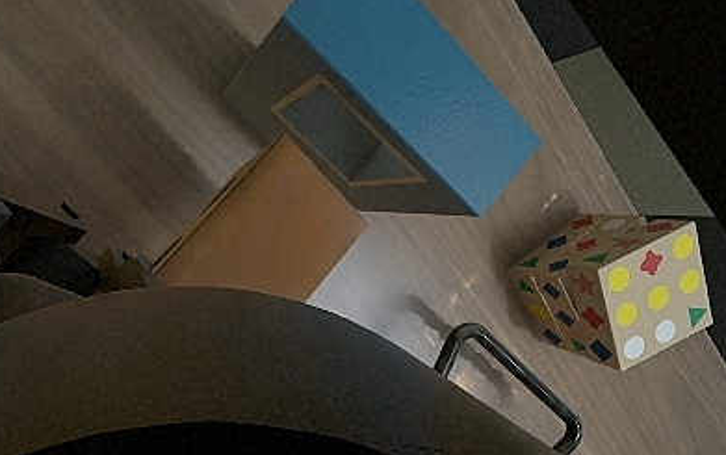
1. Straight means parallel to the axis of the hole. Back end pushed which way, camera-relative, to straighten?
Away from the camera.
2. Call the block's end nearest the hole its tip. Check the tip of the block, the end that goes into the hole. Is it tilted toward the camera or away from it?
Away from it
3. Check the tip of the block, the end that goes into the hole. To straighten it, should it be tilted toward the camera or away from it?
Toward the camera
